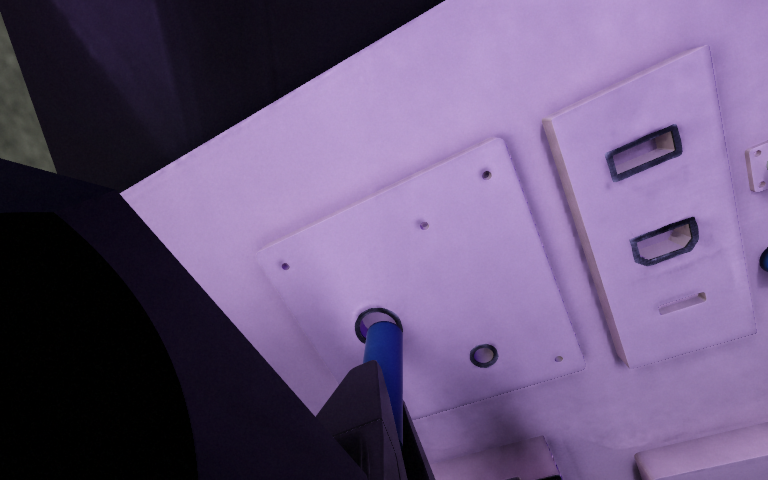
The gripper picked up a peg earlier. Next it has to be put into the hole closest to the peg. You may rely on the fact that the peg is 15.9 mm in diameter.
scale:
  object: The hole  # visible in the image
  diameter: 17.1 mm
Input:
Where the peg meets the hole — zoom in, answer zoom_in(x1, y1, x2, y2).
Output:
zoom_in(320, 280, 420, 380)
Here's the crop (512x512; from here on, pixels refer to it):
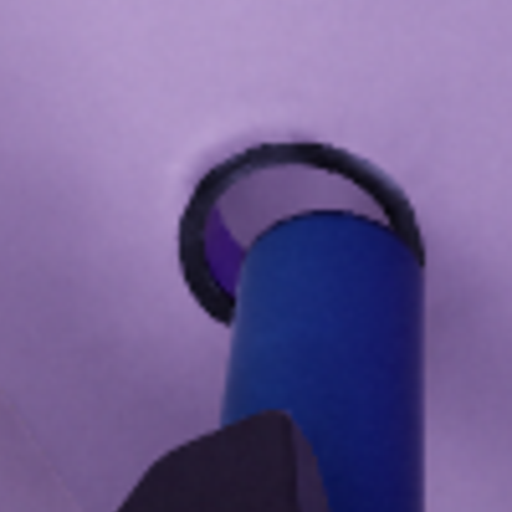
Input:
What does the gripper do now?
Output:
Swing the peg's rear end 2 degrees to the left and 6 degrees toward the viewer, pivoting on its leading end. Move the peg 3.3 mm to the left. Then push it straight in.
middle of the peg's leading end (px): (332, 278)
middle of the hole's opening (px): (298, 249)
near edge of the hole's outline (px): (310, 165)
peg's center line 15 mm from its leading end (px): (322, 413)
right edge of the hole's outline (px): (395, 263)
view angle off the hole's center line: 36 degrees
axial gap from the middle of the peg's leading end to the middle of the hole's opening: 3.5 mm
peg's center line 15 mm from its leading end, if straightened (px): (317, 396)
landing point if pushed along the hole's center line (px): (335, 253)
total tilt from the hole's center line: 6 degrees
